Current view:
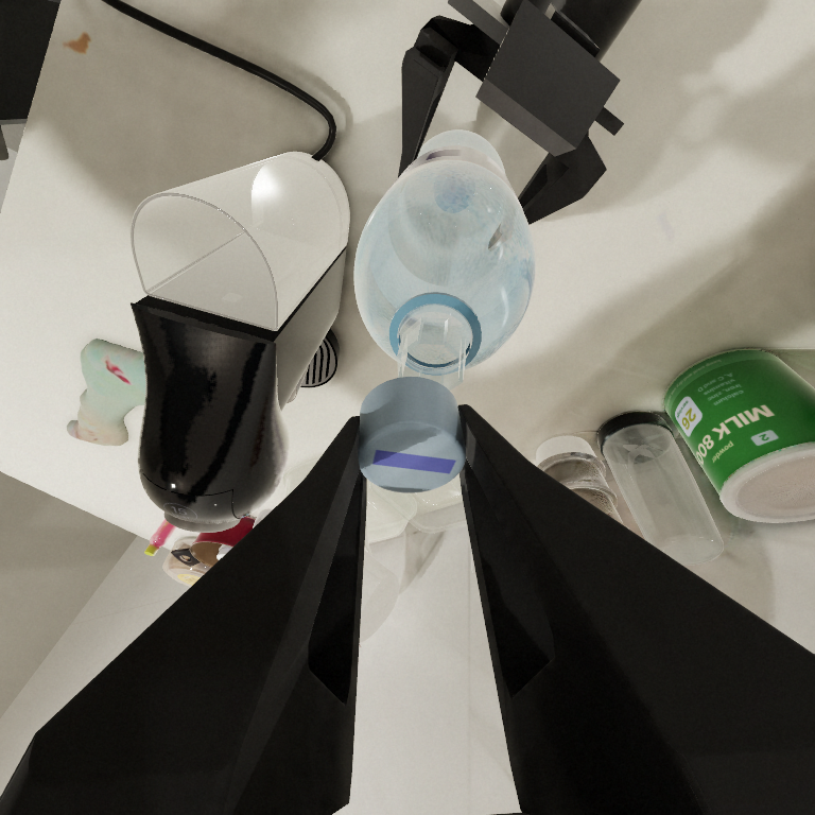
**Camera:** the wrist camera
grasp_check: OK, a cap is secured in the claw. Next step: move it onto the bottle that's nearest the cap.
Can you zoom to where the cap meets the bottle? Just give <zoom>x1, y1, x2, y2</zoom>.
<zoom>320, 310, 510, 500</zoom>
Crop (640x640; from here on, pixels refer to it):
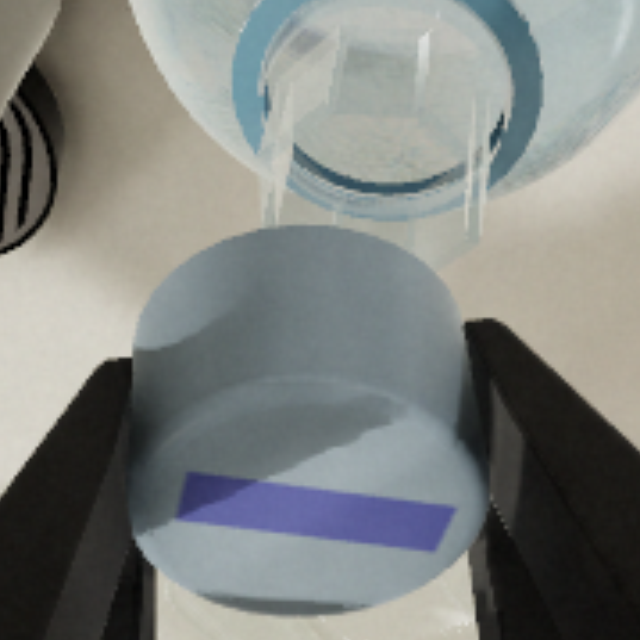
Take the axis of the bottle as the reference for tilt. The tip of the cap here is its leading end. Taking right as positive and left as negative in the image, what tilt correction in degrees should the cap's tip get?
9°
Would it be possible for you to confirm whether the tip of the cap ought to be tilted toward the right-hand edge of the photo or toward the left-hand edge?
It ought to be tilted toward the right-hand edge.
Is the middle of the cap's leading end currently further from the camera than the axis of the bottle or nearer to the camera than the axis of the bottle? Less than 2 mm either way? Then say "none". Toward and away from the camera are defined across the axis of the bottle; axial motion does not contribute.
further
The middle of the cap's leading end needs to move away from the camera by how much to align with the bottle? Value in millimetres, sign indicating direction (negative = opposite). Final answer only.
-5
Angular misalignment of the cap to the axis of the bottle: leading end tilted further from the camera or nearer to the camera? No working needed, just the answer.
further
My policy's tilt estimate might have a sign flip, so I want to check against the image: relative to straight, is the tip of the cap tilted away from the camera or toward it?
The tip is tilted away from the camera.
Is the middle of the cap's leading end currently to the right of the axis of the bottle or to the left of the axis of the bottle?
left
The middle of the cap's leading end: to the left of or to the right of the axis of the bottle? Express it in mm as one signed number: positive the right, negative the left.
-4
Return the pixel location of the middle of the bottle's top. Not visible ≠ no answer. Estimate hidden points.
[370, 200]
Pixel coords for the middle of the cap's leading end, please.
[299, 359]
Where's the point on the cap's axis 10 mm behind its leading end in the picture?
[305, 445]
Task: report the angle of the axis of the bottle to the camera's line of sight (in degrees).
36
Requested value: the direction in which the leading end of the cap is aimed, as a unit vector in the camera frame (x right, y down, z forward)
[-0.04, -0.66, 0.75]
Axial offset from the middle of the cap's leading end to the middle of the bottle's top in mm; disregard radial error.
18 mm
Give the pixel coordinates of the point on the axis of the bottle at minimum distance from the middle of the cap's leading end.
[353, 325]
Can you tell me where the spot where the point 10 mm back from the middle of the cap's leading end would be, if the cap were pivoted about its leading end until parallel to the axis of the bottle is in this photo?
[284, 445]
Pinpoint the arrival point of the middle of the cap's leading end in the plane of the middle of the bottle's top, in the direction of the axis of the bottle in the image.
[322, 234]
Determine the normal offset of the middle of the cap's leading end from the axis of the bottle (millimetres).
6
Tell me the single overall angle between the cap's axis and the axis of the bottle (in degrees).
9
